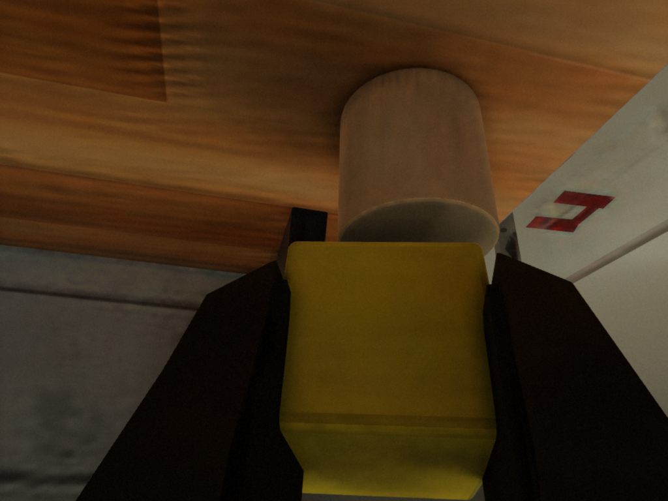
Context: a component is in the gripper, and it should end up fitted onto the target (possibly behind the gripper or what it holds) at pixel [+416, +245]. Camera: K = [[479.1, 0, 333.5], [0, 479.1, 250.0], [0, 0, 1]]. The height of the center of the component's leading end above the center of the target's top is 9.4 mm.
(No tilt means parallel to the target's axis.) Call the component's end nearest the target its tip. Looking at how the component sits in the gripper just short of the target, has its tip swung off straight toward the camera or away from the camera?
Its tip has swung 12° away from the camera.
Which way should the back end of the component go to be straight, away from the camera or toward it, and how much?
Away from the camera, 12 degrees.
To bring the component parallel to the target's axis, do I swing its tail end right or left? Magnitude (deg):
0°
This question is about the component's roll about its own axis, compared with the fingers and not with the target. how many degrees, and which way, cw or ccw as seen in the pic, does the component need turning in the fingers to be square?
5° ccw
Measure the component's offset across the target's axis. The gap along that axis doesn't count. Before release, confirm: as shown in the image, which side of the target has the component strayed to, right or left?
Left
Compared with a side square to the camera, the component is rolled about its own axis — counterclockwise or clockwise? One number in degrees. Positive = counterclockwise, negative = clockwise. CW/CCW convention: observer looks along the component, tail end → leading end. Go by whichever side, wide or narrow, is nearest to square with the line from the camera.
-2
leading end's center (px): (381, 295)
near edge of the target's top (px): (418, 200)
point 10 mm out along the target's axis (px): (420, 296)
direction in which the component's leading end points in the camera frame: [0.05, -0.76, 0.65]
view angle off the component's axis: 55°
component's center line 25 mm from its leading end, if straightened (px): (385, 450)
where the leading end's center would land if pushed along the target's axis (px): (380, 247)
